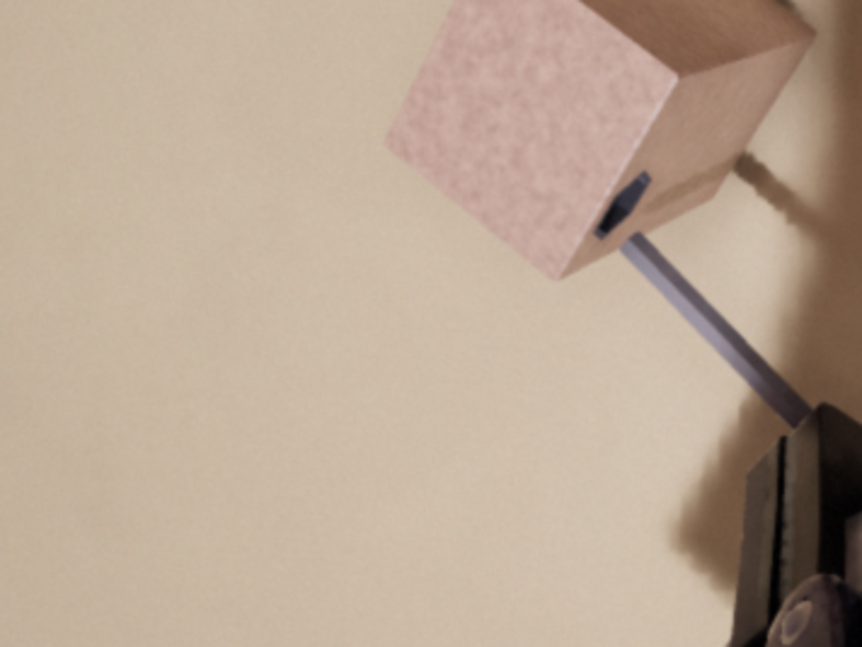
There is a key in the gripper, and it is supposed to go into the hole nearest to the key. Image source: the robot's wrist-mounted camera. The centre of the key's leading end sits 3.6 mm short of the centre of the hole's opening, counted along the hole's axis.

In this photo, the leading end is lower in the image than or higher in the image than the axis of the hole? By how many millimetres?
Lower, 3.3 mm
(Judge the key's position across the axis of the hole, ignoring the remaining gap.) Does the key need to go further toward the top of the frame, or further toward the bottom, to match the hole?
Further toward the top
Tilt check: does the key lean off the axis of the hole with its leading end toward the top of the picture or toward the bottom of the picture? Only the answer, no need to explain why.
Up
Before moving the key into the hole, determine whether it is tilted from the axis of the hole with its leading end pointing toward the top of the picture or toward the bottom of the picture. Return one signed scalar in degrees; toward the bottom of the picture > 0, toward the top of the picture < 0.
-8
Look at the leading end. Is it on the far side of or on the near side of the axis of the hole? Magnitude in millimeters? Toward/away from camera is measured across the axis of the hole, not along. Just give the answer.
Far side, 1.4 mm
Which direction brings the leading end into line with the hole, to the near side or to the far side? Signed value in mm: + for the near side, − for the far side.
+1.4
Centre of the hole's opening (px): (622, 205)
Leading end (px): (629, 241)
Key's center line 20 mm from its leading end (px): (728, 344)
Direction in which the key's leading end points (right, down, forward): [-0.69, -0.70, 0.20]
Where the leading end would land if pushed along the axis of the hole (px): (610, 225)
